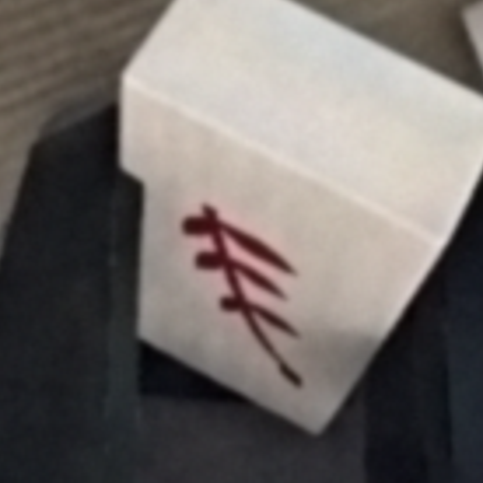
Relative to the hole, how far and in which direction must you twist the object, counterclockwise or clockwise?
Twist it 27° counterclockwise.
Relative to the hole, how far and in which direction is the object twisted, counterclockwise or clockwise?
It's twisted 27° clockwise.
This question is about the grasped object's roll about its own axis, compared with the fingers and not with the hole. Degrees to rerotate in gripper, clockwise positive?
-27°
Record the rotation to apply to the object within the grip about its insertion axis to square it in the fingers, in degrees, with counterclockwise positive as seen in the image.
+27°
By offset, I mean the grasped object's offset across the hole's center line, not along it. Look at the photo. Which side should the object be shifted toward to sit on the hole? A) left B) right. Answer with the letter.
A
